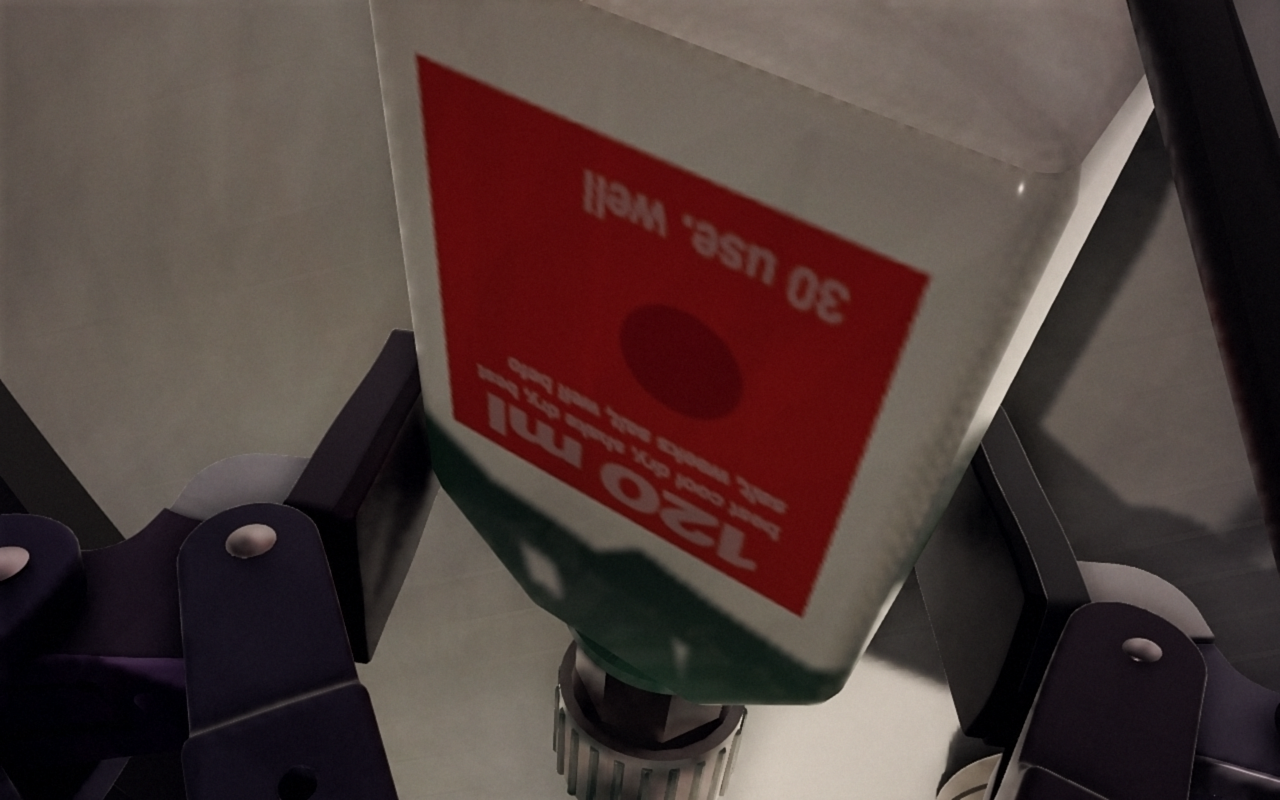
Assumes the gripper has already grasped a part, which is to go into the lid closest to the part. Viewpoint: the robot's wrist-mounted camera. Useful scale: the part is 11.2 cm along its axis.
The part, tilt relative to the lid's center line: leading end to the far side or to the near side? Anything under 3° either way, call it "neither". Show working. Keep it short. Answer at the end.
If it were straight, the part would be seen about 38° from end-on
It's seen about 28° from end-on
Its tail end leans 38 - 28 = 10° to the near side, so its leading end points to the far side
Answer: Far side

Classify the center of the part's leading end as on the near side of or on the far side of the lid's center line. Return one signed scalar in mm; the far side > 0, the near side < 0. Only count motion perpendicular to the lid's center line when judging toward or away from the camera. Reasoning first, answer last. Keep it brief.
Leading end at (655, 665), lid at (653, 679)
Gap along the axis ≈ 5.7 mm
Pushed straight in, it lands at (652, 688)
Its miss has a component of 8.5 px to the near side
Scale that way ≈ 5.17 px/mm
Offset = 8.5 / 5.17 = 1.6 mm
Answer: -1.6

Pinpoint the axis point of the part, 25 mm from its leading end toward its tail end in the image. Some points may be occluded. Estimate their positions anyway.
(671, 578)

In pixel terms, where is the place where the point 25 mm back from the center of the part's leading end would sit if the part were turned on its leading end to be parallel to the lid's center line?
(671, 553)

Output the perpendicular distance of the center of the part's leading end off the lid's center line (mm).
1.6
